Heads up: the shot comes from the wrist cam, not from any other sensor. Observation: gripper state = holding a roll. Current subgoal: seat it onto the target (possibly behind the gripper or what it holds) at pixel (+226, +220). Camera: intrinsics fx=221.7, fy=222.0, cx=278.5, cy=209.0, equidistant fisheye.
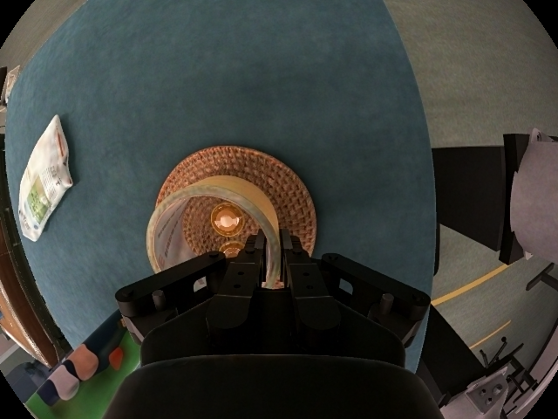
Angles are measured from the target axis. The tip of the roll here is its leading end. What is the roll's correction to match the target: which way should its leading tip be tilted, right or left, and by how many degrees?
Right, 4 degrees

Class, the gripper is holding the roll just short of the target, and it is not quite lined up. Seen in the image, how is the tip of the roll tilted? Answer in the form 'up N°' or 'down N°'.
up 3°

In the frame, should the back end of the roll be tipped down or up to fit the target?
up

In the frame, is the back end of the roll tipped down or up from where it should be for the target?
down

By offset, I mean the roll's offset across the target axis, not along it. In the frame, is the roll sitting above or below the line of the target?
Below

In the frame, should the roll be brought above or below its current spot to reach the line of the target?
Above
